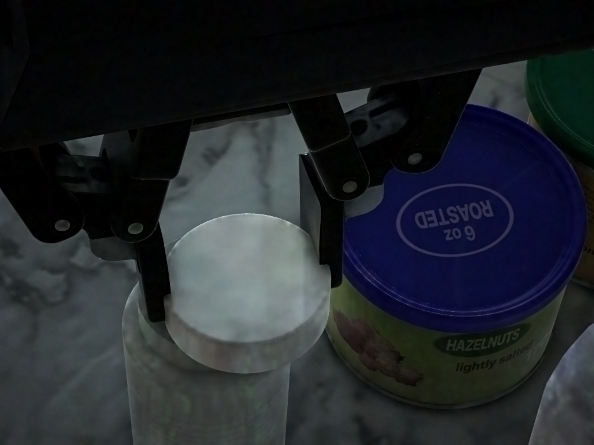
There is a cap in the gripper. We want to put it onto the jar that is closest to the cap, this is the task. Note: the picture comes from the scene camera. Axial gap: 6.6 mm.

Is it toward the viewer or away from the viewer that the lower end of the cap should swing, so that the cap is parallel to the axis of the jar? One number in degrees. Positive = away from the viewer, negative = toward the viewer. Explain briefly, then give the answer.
If it were straight, the cap would be seen about 33° from end-on
It's seen about 36° from end-on
Its tail end leans 36 - 33 = 3° away from the viewer, so its lower end points toward the viewer
=> 3
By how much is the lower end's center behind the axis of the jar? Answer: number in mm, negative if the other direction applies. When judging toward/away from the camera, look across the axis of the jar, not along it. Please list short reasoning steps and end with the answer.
Lower end at (246, 305), jar at (207, 289)
Gap along the axis ≈ 6.6 mm
Pushed straight on, it lands at (246, 317)
Its miss has a component of 28.0 px toward the viewer
Scale that way ≈ 2.91 px/mm
Offset = 28.0 / 2.91 = 9.6 mm
=> -9.6
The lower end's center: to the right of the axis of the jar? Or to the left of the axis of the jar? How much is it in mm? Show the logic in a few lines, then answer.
Lower end at (246, 305), jar at (207, 289)
Gap along the axis ≈ 6.6 mm
Pushed straight on, it lands at (246, 317)
Its miss has a component of 39.2 px to the right
Scale that way ≈ 3.45 px/mm
Offset = 39.2 / 3.45 = 11.4 mm
=> 11.4 mm right
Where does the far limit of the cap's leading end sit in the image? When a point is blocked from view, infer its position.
(246, 240)
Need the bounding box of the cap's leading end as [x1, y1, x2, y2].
[163, 242, 329, 373]
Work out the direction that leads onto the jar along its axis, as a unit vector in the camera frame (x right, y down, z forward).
[-0.04, 0.58, 0.81]
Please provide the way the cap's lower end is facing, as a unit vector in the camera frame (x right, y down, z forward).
[-0.02, 0.63, 0.77]
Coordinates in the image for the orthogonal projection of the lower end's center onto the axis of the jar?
(206, 277)
